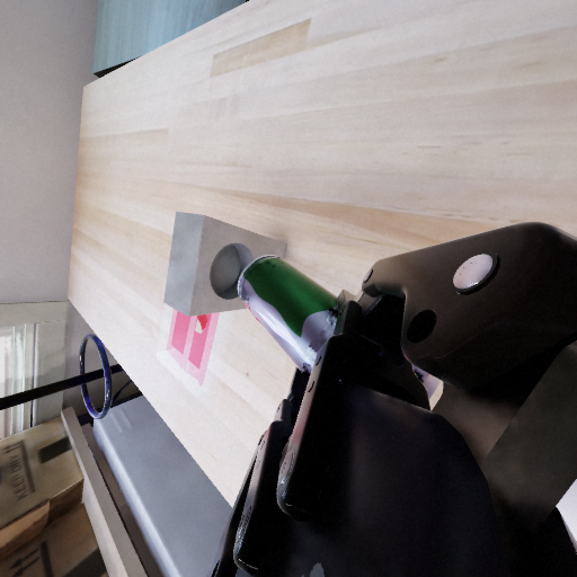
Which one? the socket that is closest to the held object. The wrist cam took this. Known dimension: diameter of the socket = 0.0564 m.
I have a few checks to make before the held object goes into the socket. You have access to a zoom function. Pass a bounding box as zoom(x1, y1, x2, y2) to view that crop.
zoom(150, 200, 370, 420)
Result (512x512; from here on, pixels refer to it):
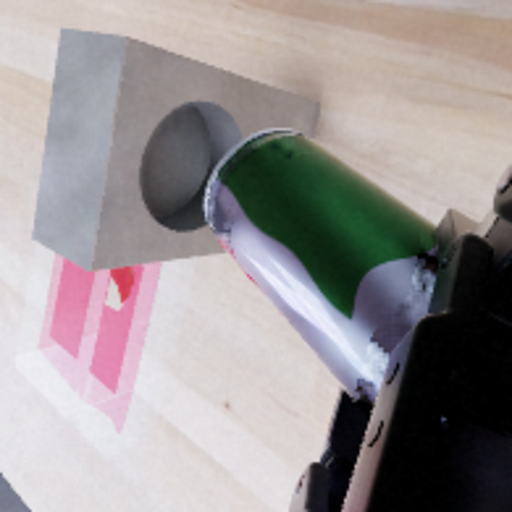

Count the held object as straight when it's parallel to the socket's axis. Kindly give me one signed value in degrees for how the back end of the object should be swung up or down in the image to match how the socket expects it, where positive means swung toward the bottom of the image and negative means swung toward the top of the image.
-17.2°

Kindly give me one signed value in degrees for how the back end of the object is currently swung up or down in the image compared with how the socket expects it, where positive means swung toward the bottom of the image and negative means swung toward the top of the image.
+17.2°

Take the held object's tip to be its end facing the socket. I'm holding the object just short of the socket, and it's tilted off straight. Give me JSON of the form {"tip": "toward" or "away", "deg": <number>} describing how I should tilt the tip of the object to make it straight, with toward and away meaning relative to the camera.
{"tip": "toward", "deg": 10.0}
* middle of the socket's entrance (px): (197, 168)
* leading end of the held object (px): (264, 188)
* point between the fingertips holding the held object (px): (424, 310)
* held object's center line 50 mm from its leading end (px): (347, 263)
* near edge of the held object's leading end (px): (214, 168)
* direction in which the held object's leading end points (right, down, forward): [-0.61, -0.50, 0.61]
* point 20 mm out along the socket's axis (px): (232, 179)
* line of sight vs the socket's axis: 44.4°
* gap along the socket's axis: 37 mm
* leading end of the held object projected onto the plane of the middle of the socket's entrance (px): (198, 167)
